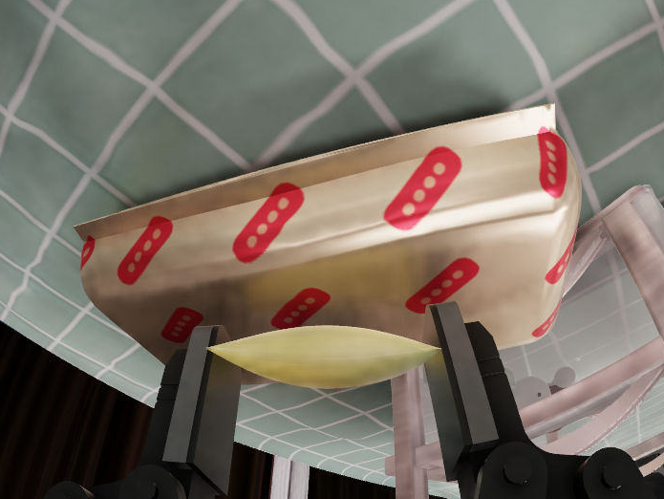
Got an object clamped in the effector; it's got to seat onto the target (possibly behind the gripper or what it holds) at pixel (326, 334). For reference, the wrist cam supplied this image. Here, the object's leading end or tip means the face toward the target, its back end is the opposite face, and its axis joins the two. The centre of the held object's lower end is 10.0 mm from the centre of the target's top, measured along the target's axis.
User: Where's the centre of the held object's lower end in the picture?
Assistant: (328,327)
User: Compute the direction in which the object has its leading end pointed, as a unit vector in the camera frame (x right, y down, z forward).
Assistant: [0.04, -0.93, 0.37]
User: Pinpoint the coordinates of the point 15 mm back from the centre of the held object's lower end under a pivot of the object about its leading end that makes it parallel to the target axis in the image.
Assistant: (326,382)
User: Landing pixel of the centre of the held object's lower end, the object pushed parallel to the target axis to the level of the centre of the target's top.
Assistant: (328,294)
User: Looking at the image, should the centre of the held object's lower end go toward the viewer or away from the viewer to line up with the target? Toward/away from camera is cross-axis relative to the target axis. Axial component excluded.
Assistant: away
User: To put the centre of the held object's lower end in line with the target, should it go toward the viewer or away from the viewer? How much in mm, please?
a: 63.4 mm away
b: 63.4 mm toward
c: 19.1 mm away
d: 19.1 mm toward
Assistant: c
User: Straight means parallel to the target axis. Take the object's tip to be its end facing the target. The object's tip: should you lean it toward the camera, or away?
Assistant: away
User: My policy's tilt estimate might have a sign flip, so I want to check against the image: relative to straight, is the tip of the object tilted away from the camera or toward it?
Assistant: The tip is tilted toward the camera.
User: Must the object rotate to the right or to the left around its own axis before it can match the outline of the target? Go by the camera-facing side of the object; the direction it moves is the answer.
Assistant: left
